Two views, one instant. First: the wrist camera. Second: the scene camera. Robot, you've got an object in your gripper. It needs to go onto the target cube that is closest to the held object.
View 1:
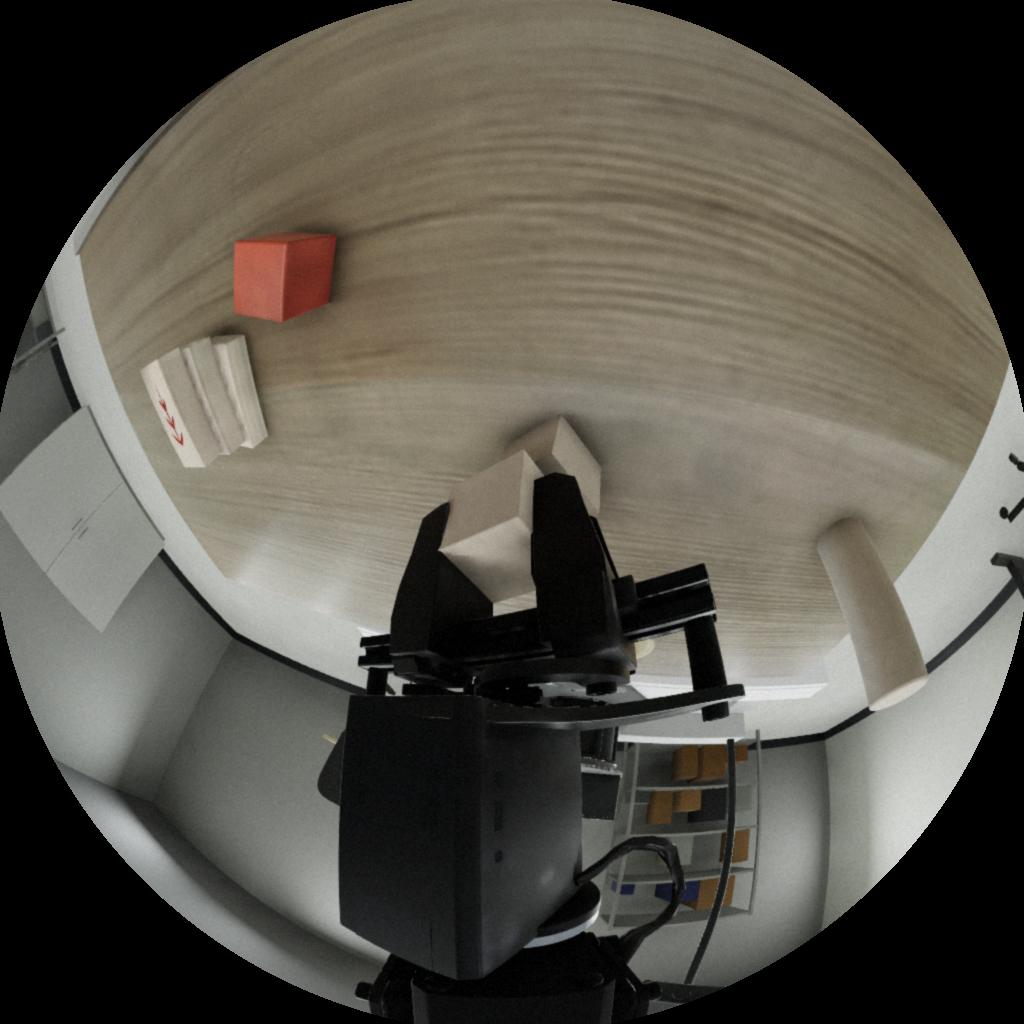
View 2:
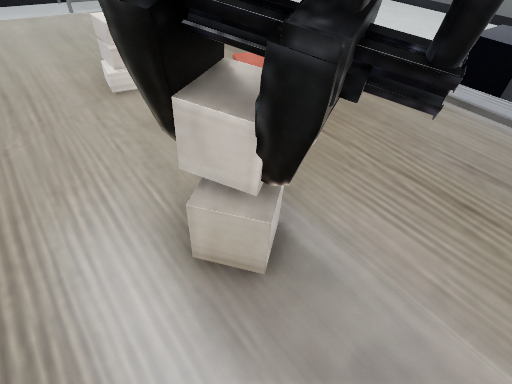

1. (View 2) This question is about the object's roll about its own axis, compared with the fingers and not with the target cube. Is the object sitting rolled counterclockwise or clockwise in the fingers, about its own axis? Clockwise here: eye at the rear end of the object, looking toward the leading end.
counterclockwise
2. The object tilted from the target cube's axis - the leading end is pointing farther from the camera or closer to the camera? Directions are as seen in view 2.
farther
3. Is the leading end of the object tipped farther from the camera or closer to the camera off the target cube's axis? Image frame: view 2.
farther
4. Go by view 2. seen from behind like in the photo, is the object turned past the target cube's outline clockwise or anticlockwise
clockwise
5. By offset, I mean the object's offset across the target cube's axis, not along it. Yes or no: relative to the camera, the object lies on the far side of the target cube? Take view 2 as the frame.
Yes
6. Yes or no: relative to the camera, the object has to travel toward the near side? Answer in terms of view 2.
Yes
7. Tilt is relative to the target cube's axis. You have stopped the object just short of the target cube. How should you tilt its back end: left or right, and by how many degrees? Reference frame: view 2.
Left, 3°
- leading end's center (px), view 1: x=511, y=498
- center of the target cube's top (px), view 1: x=542, y=501
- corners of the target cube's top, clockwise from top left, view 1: x=485, y=489, x=551, y=452, x=600, y=513, x=534, y=541
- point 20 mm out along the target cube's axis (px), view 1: x=532, y=543
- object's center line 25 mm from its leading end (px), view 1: x=504, y=557
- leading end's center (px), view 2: x=233, y=156
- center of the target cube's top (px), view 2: x=239, y=185
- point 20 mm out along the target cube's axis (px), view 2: x=241, y=136
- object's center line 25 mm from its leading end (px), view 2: x=238, y=96
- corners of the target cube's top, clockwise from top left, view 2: x=214, y=155, x=286, y=169, x=271, y=223, x=184, y=204
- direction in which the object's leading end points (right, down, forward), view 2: [-0.11, 0.65, 0.75]
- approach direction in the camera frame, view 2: [-0.06, 0.74, 0.67]
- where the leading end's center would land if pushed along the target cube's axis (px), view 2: x=233, y=167
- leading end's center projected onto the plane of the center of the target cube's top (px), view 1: x=514, y=489
